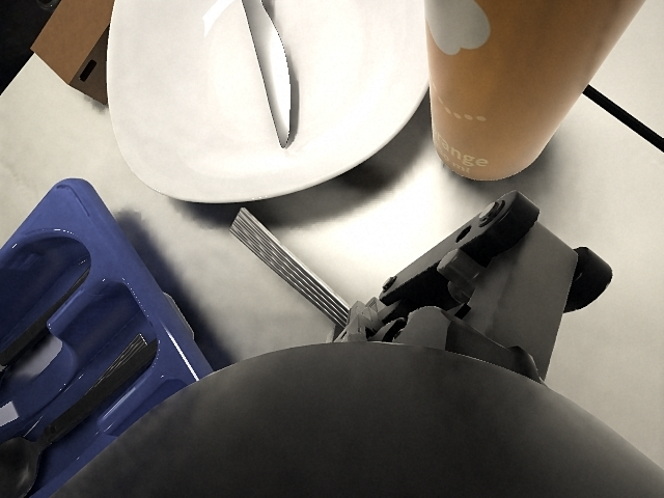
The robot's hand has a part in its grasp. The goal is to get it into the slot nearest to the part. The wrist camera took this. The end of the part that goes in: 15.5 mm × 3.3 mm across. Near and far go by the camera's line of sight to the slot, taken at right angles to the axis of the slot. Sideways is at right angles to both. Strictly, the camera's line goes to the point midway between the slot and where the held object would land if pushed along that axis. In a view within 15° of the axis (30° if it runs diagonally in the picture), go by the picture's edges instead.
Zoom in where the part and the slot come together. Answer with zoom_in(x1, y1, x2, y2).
zoom_in(10, 0, 350, 340)
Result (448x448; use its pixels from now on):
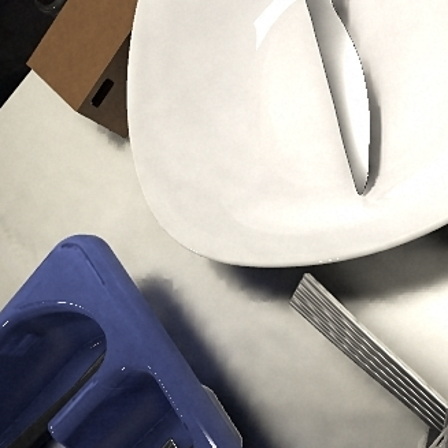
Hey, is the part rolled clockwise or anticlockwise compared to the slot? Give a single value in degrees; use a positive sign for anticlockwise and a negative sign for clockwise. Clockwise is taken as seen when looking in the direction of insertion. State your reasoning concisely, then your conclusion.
Across its leading end, its midline runs from (289,302) to (306,272)
Matched to the slot, that would run from (286,302) to (308,272)
So it's rolled about 11° anticlockwise
So: 11
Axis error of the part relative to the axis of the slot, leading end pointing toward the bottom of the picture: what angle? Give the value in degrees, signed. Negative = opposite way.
0
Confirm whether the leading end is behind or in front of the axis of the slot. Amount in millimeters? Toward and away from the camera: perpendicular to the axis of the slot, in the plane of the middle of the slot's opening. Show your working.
Leading end at (297,287), slot at (102,92)
Gap along the axis ≈ 177.6 mm
Pushed straight in, it lands at (85,89)
Its miss has a component of 14.0 px toward the viewer
Scale that way ≈ 2.05 px/mm
Offset = 14.0 / 2.05 = 6.8 mm
So: in front, 6.8 mm
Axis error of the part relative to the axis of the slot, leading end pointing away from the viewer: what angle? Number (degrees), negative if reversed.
3
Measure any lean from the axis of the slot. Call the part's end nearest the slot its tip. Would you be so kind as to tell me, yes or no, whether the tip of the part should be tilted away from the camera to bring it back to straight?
No
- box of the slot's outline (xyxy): [89, 77, 115, 108]
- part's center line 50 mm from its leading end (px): (378,361)
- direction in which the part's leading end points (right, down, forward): [-0.71, -0.60, 0.36]
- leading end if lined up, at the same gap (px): (312,285)
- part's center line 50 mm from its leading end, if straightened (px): (379,364)
